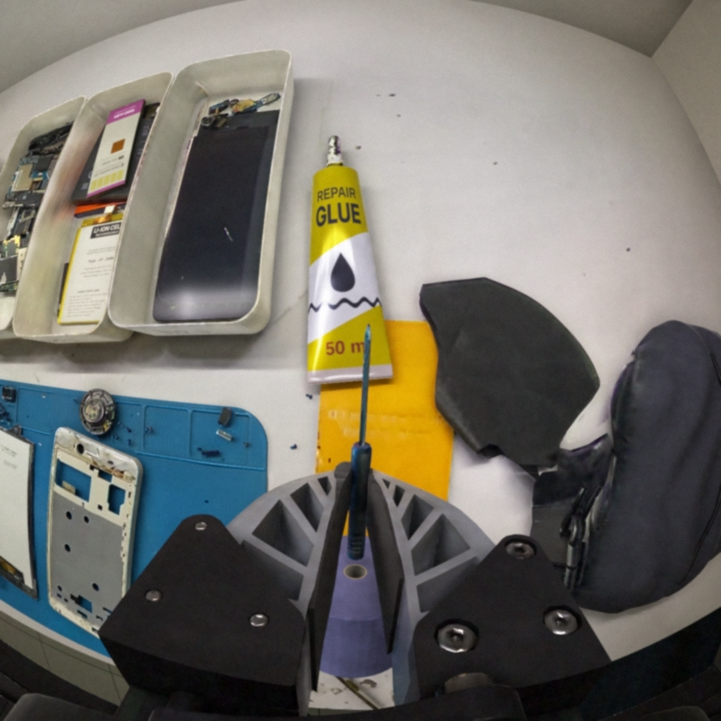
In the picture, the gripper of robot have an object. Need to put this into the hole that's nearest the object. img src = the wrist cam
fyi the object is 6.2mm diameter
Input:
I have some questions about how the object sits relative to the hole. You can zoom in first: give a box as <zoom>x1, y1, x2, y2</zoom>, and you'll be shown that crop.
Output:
<zoom>280, 470, 400, 590</zoom>
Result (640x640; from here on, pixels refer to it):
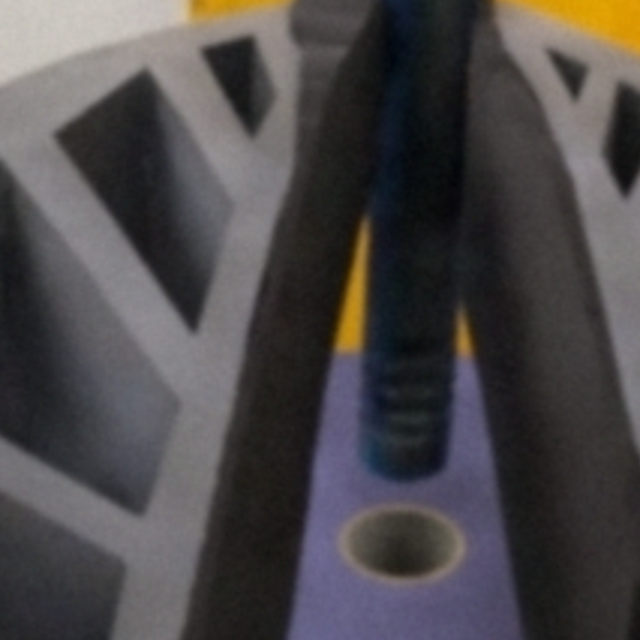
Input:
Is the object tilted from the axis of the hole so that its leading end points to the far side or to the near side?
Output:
Far side
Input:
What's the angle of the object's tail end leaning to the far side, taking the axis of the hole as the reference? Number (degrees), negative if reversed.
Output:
-5
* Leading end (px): [403, 457]
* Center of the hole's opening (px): [402, 543]
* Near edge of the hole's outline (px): [399, 578]
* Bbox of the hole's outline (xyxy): [347, 509, 456, 578]
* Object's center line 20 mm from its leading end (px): [416, 225]
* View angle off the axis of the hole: 49°
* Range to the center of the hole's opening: 14.2 cm
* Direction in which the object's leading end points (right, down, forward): [-0.05, 0.97, 0.23]
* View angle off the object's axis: 47°
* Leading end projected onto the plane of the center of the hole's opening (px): [398, 540]
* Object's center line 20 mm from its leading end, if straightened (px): [418, 210]
